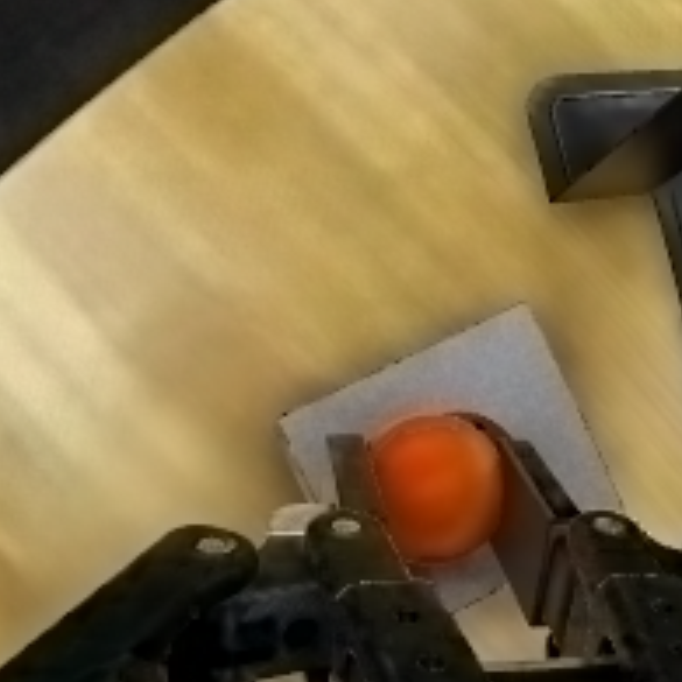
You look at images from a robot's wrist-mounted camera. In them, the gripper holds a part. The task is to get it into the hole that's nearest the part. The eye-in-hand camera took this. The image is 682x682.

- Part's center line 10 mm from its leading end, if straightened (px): [433, 485]
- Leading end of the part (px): [423, 486]
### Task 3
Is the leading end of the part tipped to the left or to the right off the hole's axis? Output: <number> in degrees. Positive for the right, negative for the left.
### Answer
-1
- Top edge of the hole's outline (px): [459, 411]
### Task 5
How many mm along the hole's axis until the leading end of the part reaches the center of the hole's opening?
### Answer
Hard to tell when looking along the axis: roughly 1 to 22 mm. A side view would settle it.
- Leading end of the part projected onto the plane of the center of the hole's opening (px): [409, 487]
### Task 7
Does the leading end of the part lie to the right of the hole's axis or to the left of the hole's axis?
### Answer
Left
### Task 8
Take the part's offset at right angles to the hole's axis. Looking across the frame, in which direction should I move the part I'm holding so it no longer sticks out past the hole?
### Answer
To the right.
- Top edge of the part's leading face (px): [423, 413]
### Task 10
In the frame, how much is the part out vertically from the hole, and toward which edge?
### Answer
1.3 mm, toward the bottom edge
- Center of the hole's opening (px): [460, 480]
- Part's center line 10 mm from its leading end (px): [434, 490]
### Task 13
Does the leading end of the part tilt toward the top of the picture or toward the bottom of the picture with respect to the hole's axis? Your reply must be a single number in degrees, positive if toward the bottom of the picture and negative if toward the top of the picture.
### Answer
-6
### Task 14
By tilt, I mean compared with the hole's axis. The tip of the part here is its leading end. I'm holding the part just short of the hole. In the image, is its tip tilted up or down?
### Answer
Up
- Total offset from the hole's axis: 11.6 mm
